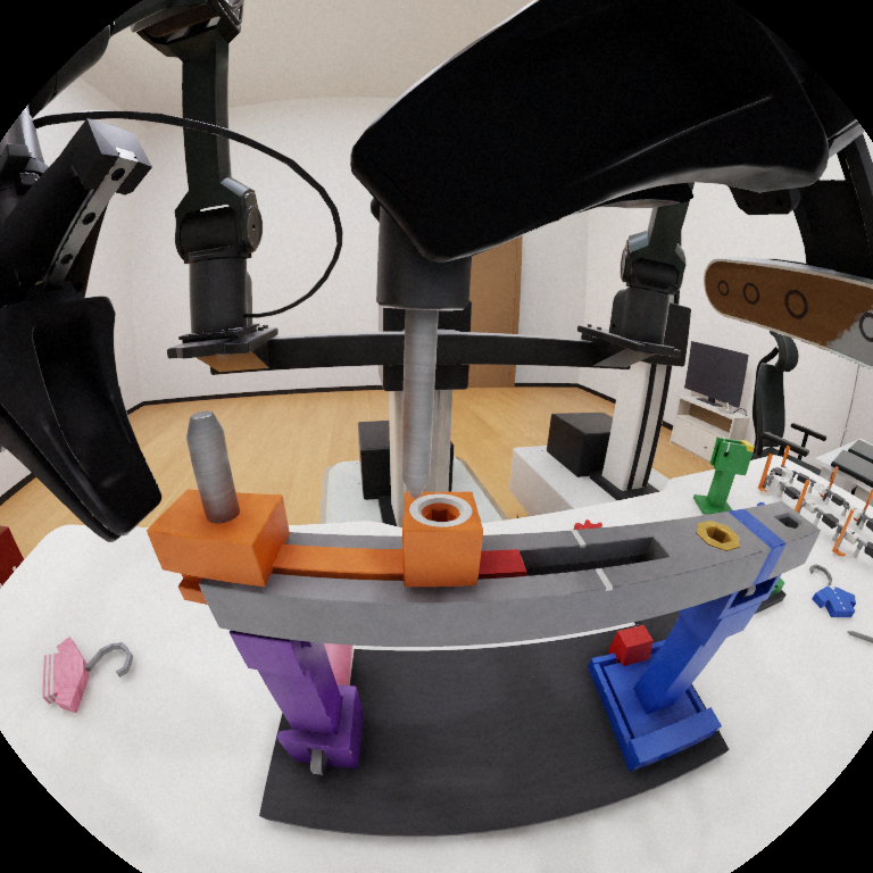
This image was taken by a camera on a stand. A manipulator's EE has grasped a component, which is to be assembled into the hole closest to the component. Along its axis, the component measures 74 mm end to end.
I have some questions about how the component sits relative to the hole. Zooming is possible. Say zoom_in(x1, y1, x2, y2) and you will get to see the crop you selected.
zoom_in(300, 320, 530, 550)
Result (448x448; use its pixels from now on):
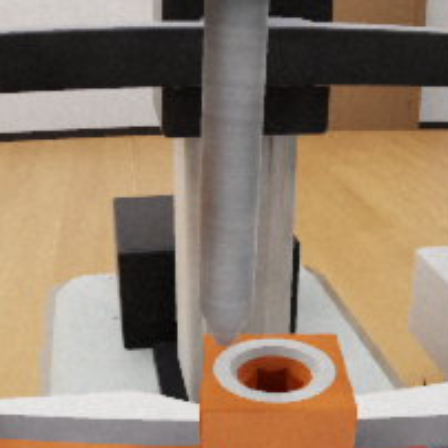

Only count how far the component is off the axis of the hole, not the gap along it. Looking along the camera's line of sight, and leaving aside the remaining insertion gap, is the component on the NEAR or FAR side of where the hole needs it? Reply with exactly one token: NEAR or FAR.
NEAR

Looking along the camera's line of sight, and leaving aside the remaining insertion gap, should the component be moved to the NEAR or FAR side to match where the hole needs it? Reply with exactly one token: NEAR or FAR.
FAR

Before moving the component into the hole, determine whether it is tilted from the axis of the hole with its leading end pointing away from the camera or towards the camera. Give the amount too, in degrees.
Away, 3°

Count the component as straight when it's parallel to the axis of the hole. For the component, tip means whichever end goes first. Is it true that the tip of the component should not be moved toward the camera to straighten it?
No
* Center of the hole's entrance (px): (274, 368)
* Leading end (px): (224, 343)
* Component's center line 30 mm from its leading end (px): (233, 77)
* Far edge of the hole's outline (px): (273, 347)
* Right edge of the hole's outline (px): (315, 368)
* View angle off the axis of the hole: 58°
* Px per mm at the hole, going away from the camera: 4.3
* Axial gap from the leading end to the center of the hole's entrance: 6 mm
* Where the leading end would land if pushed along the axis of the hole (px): (224, 389)
